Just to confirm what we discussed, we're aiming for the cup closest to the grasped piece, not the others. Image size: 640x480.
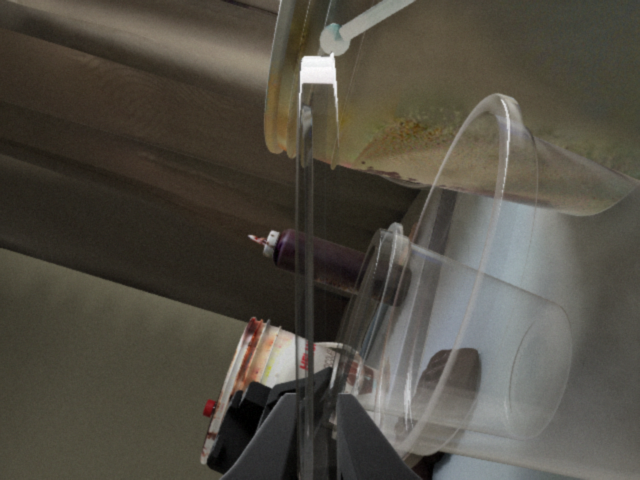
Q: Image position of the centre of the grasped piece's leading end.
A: [330, 291]
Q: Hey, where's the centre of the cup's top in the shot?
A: [428, 276]
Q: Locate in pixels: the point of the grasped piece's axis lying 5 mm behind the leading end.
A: [312, 291]
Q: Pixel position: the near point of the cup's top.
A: [482, 281]
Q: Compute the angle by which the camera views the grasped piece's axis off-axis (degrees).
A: 88
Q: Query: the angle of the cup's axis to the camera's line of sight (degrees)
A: 79
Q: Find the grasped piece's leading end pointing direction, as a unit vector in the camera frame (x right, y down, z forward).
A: [1.00, 0.00, 0.01]
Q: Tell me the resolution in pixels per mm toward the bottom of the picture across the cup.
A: 3.1
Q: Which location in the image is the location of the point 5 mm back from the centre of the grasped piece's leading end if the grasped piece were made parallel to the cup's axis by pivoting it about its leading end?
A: [313, 286]
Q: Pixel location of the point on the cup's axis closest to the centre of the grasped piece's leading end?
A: [340, 249]
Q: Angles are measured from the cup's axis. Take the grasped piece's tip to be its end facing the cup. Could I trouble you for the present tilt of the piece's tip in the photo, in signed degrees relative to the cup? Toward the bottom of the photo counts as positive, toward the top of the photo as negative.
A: -17°
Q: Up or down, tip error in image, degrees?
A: Up 17°
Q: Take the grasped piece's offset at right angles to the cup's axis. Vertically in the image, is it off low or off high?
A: Low
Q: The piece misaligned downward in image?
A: Yes
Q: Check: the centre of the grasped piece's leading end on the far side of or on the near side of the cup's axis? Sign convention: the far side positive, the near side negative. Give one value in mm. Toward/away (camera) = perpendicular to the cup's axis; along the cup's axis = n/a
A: -26
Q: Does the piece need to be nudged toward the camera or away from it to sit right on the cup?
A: Away from it
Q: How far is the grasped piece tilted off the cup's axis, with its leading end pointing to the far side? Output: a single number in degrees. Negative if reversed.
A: 1
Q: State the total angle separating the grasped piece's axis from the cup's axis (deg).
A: 17
